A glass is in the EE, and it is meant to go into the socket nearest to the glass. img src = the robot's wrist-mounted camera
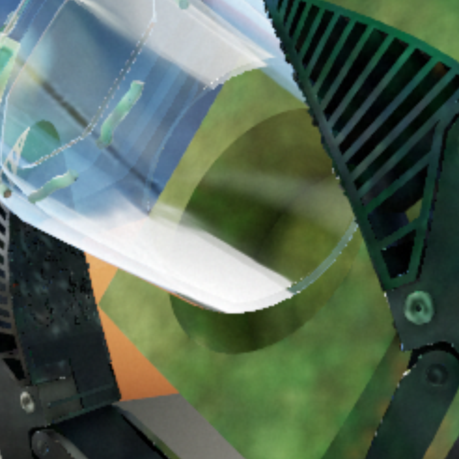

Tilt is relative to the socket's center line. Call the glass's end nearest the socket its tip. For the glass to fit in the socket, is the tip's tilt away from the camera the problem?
Yes
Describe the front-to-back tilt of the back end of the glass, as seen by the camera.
Leaning toward the camera
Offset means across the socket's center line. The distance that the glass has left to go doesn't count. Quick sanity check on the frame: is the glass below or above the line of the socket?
Above
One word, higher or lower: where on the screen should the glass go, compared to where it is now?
lower
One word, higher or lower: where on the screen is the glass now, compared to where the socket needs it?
higher
